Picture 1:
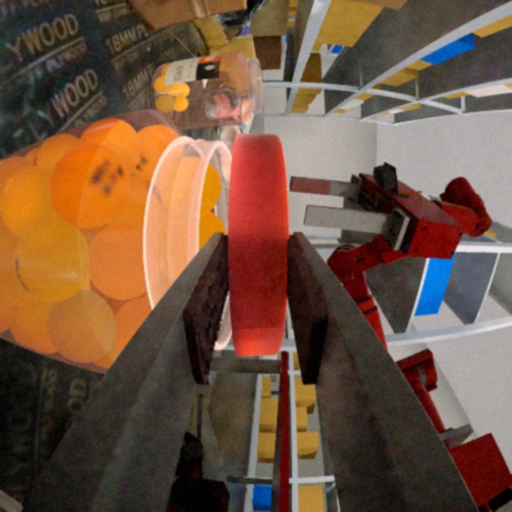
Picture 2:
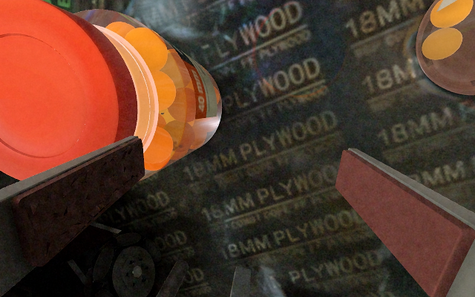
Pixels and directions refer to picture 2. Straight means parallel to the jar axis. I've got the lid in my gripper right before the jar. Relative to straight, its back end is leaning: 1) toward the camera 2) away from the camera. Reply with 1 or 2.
1
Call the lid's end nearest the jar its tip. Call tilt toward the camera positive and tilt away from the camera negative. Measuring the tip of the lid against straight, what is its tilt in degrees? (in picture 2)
-3.7°
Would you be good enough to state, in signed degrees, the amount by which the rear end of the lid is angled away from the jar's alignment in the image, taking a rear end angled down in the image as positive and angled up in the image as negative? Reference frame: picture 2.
+2.4°
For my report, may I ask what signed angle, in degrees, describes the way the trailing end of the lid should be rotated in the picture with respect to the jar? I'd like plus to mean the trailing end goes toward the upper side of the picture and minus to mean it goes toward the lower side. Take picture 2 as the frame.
+2.4°
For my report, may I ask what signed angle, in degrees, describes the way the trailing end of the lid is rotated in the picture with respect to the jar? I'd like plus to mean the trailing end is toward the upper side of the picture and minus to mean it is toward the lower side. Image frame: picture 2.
-2.4°
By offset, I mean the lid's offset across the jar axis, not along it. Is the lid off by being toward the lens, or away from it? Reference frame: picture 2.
Away from the lens, 1.8 mm.
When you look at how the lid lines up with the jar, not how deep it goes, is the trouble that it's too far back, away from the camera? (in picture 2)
Yes
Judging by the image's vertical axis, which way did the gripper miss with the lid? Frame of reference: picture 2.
Up
